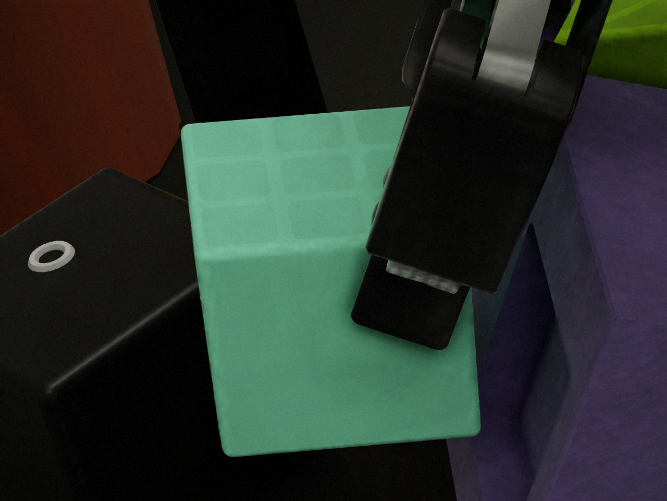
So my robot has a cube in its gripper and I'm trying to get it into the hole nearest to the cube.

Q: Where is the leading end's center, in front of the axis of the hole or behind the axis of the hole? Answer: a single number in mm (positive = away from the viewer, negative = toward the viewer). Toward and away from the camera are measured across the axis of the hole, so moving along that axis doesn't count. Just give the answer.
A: 12.2
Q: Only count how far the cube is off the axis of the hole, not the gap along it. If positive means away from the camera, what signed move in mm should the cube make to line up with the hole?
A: -12.2 mm
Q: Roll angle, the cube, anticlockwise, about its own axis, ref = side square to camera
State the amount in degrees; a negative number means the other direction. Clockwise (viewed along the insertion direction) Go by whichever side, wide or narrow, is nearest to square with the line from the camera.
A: -33
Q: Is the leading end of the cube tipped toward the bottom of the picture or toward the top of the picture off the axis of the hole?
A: up
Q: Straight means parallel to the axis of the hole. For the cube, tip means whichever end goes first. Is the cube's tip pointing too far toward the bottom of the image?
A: No
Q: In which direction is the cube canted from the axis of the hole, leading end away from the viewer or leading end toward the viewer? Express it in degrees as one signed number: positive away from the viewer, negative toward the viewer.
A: -8
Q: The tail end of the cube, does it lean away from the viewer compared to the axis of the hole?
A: yes
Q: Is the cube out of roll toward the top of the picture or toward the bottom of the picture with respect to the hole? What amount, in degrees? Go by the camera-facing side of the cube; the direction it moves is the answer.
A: 2 degrees up
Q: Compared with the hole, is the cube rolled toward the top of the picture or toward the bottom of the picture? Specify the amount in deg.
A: 2 degrees up
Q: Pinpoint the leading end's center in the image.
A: (455, 266)
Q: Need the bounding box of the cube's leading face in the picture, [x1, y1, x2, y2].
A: [429, 101, 483, 438]
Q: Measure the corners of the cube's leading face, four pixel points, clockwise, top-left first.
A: (429, 101), (468, 232), (483, 438), (444, 296)
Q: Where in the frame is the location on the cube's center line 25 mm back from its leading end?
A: (347, 281)
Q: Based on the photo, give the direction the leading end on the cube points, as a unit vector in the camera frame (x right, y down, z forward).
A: [0.99, -0.13, 0.05]
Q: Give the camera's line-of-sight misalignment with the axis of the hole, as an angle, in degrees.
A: 74
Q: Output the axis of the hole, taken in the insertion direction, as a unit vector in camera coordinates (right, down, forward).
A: [0.97, 0.16, 0.19]
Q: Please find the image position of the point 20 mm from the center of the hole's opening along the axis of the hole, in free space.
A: (429, 381)
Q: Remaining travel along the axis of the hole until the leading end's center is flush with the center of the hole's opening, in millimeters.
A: 15.2 mm
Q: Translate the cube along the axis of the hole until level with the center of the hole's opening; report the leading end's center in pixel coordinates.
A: (519, 277)
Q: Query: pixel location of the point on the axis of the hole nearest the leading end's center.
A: (450, 384)
